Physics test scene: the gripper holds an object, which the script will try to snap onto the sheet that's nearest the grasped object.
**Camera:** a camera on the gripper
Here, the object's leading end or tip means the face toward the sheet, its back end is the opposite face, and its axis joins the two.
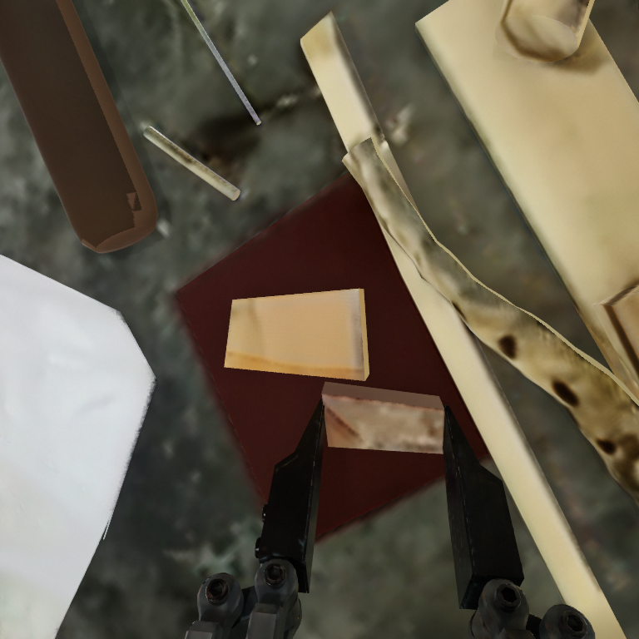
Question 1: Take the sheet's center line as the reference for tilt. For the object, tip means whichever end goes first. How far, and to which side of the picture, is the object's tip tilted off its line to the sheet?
5° to the left
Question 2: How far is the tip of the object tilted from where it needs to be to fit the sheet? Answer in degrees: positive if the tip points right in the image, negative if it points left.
-5°
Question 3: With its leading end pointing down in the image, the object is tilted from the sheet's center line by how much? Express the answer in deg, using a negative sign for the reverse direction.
-7
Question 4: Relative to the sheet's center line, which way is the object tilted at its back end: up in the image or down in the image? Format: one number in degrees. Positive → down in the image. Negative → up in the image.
7
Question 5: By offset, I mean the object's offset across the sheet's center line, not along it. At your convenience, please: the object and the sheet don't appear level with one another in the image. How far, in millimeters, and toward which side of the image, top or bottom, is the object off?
Toward the bottom, 14 mm
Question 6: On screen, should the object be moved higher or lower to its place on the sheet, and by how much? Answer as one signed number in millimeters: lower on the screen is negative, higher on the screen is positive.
+14 mm
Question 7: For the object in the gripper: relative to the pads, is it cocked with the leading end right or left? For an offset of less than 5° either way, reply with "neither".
neither
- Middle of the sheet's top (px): [318, 366]
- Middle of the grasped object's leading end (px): [382, 409]
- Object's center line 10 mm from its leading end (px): [382, 419]
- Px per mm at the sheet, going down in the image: 2.5
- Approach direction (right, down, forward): [0.19, -0.05, 0.98]
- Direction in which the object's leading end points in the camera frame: [0.11, -0.17, 0.98]
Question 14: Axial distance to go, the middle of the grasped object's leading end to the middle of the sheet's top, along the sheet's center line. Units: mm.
Hard to tell from nearly end-on: about 0 to 17 mm. A side view would help.
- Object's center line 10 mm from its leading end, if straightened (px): [380, 416]
